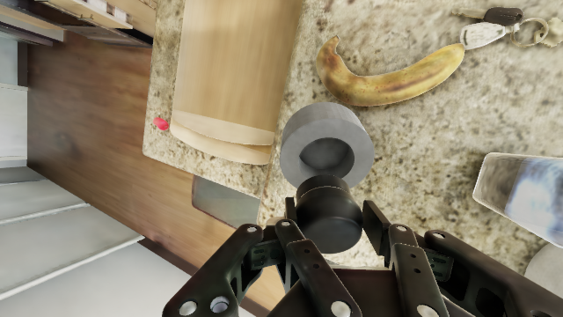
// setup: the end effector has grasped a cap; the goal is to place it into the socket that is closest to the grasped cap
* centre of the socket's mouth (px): [325, 162]
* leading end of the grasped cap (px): [322, 195]
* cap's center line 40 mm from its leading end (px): [330, 234]
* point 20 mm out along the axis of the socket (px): [328, 174]
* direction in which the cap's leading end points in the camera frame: [0.04, -0.55, 0.84]
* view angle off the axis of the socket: 36°
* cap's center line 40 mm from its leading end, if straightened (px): [328, 235]
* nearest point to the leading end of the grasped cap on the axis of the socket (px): [331, 189]
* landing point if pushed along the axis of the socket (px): [318, 167]
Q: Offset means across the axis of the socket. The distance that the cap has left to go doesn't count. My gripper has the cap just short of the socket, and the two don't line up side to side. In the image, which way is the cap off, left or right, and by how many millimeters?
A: Left, 8.5 mm
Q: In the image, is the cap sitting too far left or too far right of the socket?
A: Left
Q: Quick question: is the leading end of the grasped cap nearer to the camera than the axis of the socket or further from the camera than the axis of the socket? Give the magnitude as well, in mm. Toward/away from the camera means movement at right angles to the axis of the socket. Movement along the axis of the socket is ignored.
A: further, 5.3 mm
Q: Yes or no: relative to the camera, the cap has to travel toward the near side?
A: Yes
